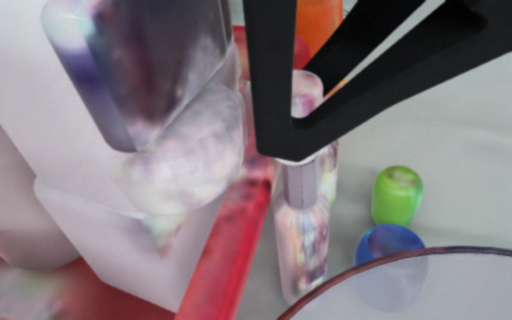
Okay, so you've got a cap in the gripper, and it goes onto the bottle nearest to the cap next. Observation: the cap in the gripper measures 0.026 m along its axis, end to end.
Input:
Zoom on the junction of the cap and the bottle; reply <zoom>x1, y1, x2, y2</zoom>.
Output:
<zoom>210, 60, 350, 200</zoom>
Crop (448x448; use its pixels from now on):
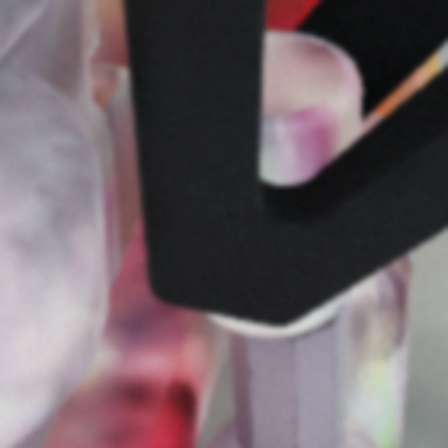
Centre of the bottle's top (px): (286, 299)
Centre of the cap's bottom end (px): (269, 286)
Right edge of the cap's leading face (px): (350, 284)
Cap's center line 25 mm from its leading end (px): (268, 82)
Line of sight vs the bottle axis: 46.8°
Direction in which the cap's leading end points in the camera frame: [0.07, 0.72, 0.69]
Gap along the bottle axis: 3 mm
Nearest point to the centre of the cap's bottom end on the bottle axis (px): (285, 281)
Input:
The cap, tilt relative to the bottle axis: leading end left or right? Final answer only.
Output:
Left
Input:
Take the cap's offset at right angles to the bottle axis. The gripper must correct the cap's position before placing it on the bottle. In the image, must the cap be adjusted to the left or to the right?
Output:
To the right
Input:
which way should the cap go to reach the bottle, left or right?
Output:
right
